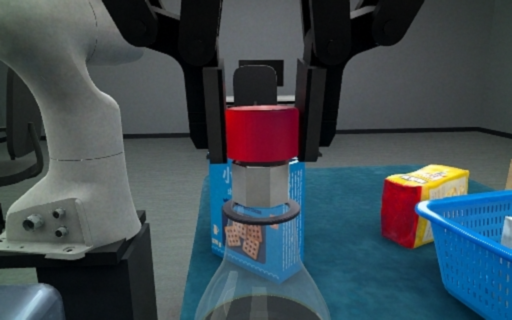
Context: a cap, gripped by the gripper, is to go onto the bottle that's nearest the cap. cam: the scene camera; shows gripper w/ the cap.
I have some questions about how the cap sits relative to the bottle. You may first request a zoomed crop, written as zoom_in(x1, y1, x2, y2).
zoom_in(210, 70, 330, 190)
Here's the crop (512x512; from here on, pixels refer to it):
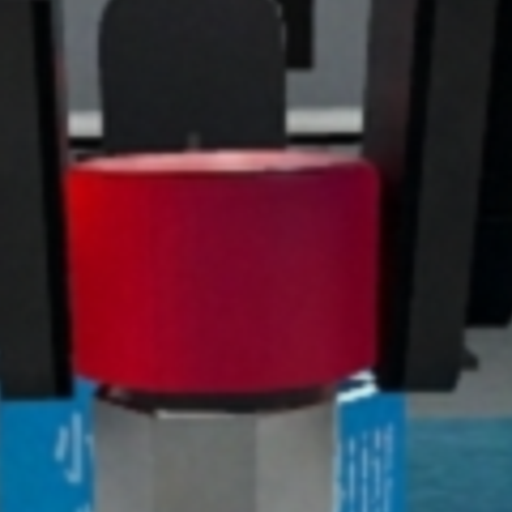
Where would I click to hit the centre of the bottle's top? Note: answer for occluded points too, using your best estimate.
[217, 386]
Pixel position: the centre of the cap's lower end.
[222, 359]
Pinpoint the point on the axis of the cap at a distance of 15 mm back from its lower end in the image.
[219, 203]
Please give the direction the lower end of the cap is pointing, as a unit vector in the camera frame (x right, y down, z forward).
[0.02, 0.98, 0.21]
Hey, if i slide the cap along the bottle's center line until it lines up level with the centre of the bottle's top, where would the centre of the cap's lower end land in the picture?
[222, 381]
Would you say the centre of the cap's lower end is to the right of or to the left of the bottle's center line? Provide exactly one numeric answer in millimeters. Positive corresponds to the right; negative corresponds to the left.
0.6
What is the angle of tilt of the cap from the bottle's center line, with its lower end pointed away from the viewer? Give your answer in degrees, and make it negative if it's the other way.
-1
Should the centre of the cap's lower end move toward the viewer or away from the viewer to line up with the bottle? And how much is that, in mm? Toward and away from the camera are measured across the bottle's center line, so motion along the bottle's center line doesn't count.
Toward, 2.4 mm
